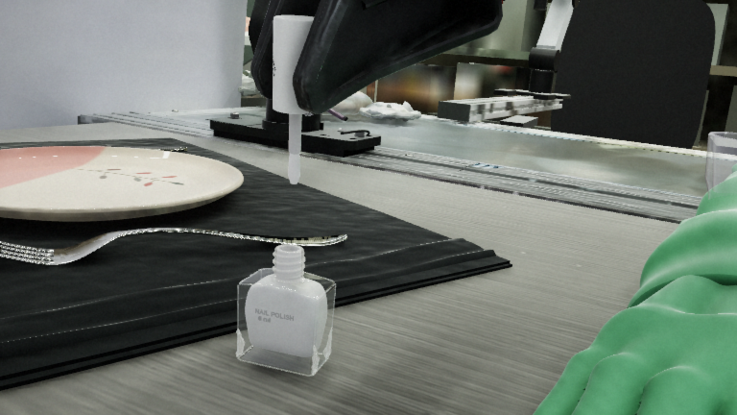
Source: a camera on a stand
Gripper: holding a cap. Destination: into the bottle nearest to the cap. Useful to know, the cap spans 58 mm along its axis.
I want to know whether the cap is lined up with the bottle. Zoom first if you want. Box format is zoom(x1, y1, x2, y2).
zoom(230, 90, 440, 300)
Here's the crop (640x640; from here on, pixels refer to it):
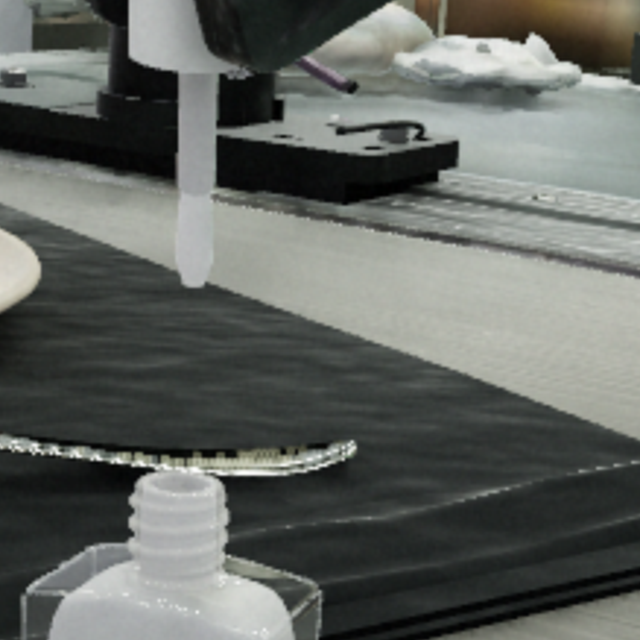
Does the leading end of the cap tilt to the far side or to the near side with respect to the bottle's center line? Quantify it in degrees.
8 deg to the far side
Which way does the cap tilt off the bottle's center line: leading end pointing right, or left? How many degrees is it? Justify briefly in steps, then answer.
Leading end at (193, 284)
20 mm back along its center line: (197, 118)
If it were straight, that would be at (202, 114)
The difference has a component of 4.4 px left
At about 8.76 px/mm, that's 4.4 / 8.76 = 0.5 mm
Its rear end leans asin(0.5 / 20) = 1° that way, so its leading end points right
Final answer: 1 deg right
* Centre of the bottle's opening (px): (180, 482)
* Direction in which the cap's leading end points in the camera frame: [-0.06, 0.93, 0.36]
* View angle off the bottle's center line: 72 deg
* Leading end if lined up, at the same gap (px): (190, 287)
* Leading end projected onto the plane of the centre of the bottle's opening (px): (184, 477)
